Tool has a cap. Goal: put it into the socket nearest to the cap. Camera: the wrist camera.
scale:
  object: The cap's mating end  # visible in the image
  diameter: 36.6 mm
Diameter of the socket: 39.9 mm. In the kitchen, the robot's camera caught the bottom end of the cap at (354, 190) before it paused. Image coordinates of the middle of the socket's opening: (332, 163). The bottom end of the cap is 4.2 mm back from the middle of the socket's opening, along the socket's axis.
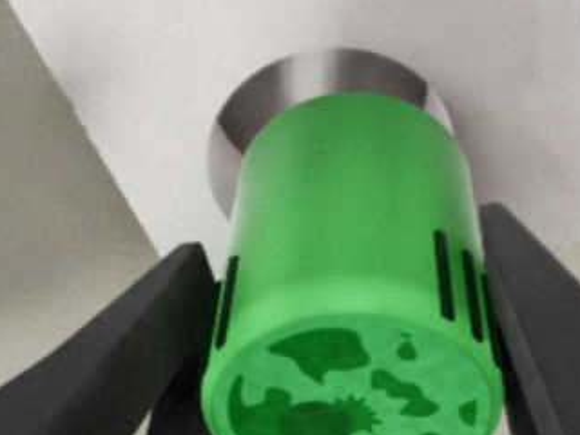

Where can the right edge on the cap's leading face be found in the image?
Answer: (470, 178)
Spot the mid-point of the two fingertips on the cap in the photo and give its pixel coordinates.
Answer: (346, 259)
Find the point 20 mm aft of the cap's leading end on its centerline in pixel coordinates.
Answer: (353, 274)
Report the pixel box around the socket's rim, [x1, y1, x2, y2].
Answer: [206, 47, 455, 264]
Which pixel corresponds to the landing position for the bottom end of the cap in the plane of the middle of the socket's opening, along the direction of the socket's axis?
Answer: (352, 176)
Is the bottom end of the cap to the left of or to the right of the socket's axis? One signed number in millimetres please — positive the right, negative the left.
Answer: +2.8
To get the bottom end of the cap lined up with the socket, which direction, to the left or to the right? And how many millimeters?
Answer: 2.8 mm left
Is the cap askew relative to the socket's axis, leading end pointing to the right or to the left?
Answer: right
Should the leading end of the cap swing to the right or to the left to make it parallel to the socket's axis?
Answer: left
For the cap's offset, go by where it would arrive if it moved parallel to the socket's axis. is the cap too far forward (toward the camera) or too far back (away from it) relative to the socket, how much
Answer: too far back, 3.1 mm
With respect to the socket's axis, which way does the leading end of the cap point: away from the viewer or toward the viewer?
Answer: toward
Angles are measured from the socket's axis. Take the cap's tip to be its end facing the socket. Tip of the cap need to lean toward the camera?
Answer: No
